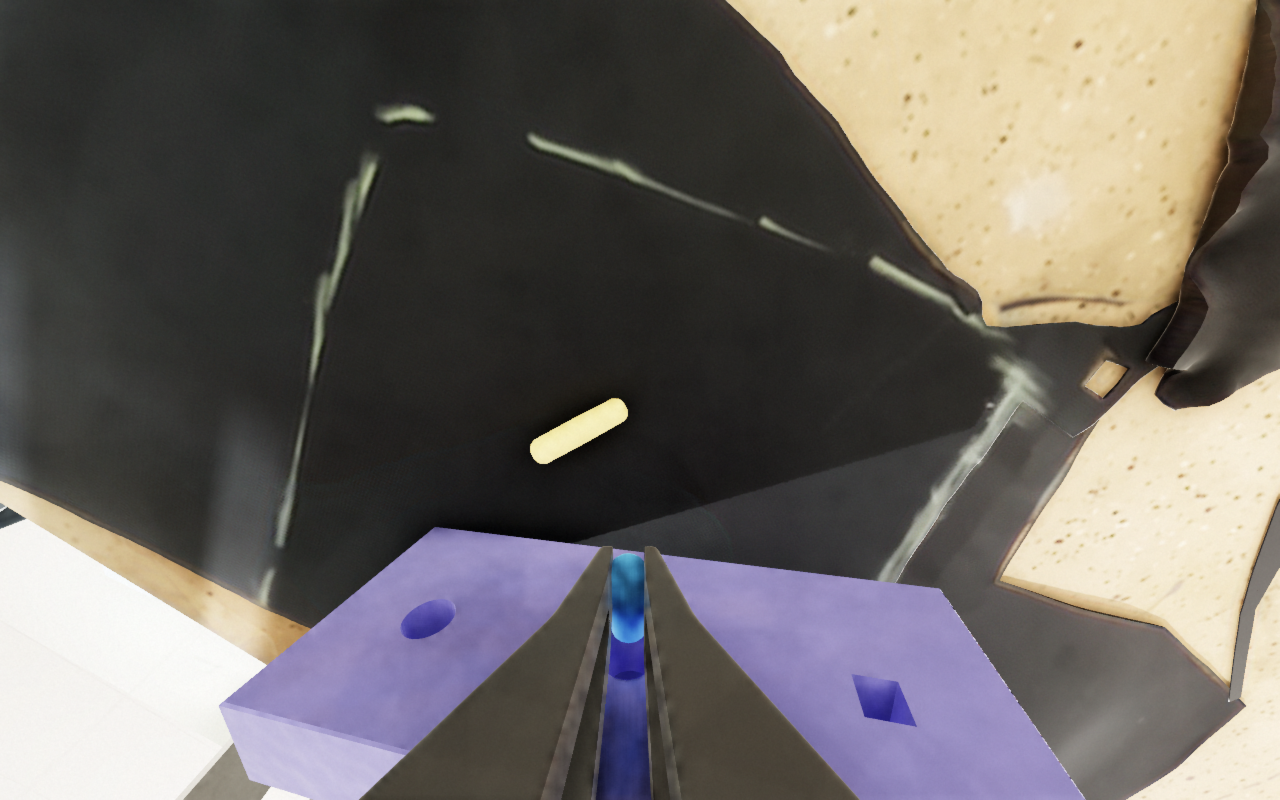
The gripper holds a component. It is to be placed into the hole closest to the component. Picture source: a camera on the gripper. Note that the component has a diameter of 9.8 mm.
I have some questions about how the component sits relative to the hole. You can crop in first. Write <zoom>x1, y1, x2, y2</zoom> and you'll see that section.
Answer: <zoom>470, 530, 690, 750</zoom>
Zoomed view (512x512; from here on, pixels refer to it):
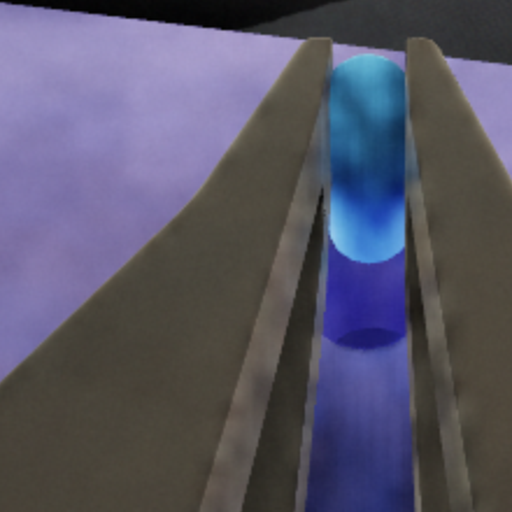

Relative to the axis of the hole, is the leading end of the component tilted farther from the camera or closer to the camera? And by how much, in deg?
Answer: 9 deg farther

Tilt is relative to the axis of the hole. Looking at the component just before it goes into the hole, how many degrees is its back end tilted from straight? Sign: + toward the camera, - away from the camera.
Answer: +9°

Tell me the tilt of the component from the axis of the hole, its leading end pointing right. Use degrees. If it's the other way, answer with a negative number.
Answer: 0

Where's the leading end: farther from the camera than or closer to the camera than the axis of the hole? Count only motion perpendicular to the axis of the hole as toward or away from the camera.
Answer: Farther

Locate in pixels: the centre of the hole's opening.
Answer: [367, 287]

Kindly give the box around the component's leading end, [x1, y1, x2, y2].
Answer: [331, 195, 411, 271]

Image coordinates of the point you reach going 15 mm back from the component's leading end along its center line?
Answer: [368, 143]

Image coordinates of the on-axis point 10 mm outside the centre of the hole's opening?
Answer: [365, 217]

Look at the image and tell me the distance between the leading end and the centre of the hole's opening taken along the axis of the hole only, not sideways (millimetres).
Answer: 3.8

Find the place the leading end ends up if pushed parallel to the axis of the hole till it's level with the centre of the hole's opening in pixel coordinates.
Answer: [372, 257]
